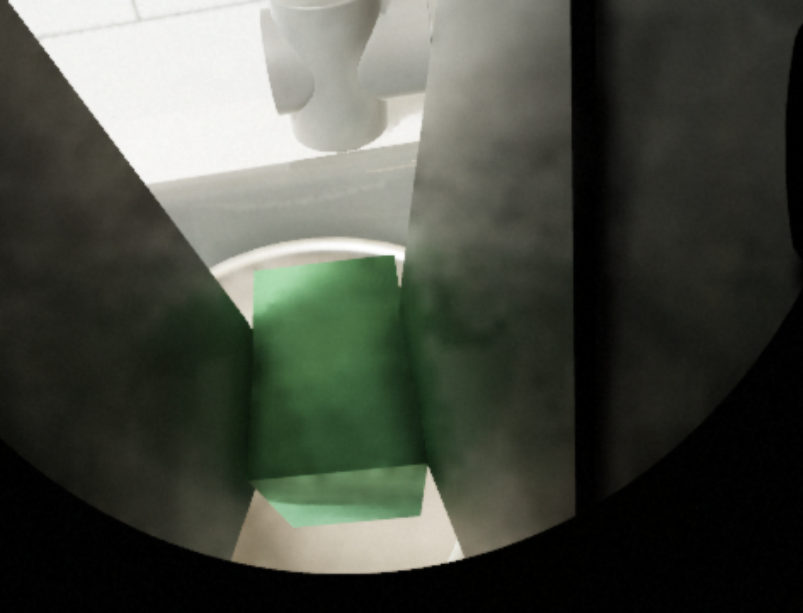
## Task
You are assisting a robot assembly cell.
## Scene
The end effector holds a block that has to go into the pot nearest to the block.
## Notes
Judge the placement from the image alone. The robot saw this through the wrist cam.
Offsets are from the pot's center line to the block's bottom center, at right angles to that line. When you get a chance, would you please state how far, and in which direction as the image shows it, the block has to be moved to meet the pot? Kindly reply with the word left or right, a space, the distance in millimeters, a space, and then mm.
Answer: left 8.7 mm
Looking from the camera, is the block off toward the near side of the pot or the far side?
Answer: Near side
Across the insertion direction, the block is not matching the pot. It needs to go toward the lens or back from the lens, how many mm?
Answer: Back from the lens, 11.4 mm.
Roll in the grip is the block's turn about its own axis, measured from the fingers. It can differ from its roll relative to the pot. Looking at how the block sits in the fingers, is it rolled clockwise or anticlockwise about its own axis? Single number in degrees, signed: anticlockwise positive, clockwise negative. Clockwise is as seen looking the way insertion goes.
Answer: -1
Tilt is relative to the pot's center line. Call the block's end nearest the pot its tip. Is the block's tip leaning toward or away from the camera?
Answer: It's leaning away from the camera.
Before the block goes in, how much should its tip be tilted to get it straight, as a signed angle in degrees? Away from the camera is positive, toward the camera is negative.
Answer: -4°
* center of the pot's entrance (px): (303, 413)
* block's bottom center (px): (349, 431)
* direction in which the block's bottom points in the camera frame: [0.11, 0.54, 0.83]
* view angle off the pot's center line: 28 degrees
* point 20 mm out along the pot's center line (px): (287, 373)
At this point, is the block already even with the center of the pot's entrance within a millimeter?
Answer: no
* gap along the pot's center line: 6.8 mm
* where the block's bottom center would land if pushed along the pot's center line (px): (352, 443)
